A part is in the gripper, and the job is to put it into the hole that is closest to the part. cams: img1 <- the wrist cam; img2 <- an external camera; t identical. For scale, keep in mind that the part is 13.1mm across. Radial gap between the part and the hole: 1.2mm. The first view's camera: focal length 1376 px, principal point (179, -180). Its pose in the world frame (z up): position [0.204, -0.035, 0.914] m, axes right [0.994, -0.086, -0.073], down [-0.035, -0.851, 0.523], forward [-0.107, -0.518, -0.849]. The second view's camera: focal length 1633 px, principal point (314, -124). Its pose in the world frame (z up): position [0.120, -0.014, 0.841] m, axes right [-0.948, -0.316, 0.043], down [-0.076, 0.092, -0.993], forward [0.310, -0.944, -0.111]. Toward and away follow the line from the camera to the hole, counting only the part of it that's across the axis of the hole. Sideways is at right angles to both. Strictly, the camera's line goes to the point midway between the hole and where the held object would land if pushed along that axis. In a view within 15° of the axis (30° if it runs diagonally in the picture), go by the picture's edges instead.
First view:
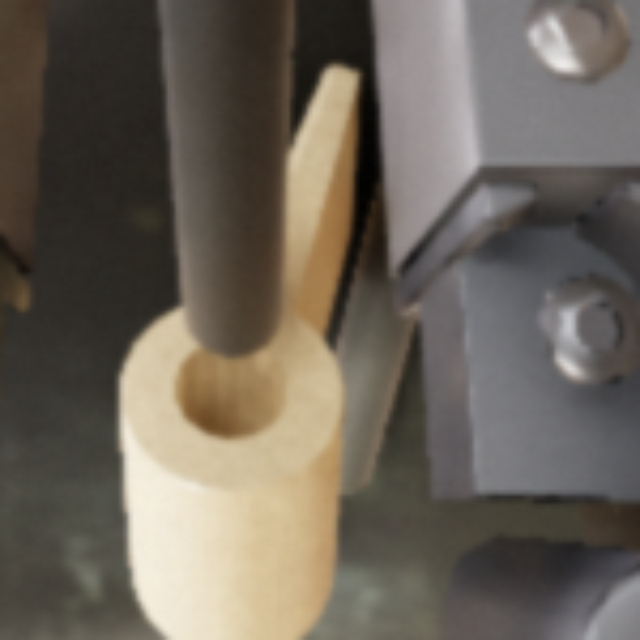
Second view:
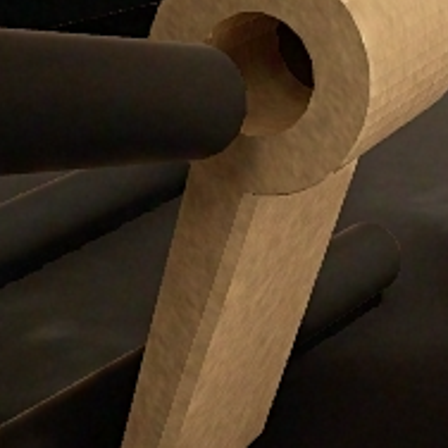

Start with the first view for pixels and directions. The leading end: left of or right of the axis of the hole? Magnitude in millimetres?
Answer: Right, 0.3 mm
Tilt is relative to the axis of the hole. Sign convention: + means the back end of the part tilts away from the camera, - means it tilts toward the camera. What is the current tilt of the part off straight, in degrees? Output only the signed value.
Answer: -12.3
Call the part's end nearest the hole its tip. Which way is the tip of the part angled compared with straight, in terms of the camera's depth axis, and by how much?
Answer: Away from the camera, 12.3°
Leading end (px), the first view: (233, 315)
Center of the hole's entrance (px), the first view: (231, 387)
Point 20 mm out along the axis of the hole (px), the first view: (230, 289)
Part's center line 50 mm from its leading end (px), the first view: (228, 95)
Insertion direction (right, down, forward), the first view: [0.02, 0.85, 0.52]
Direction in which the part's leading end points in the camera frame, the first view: [0.04, 0.72, 0.69]
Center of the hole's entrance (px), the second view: (255, 74)
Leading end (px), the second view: (201, 101)
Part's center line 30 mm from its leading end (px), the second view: (73, 101)
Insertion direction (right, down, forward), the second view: [0.37, -0.09, 0.92]
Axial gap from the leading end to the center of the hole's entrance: 14.6 mm
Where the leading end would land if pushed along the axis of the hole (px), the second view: (253, 76)
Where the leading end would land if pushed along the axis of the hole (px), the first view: (233, 385)
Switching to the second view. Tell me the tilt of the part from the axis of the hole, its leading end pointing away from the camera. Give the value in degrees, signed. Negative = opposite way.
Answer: 6.4
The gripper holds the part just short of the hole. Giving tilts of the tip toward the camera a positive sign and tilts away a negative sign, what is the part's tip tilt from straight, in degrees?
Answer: -6.4°
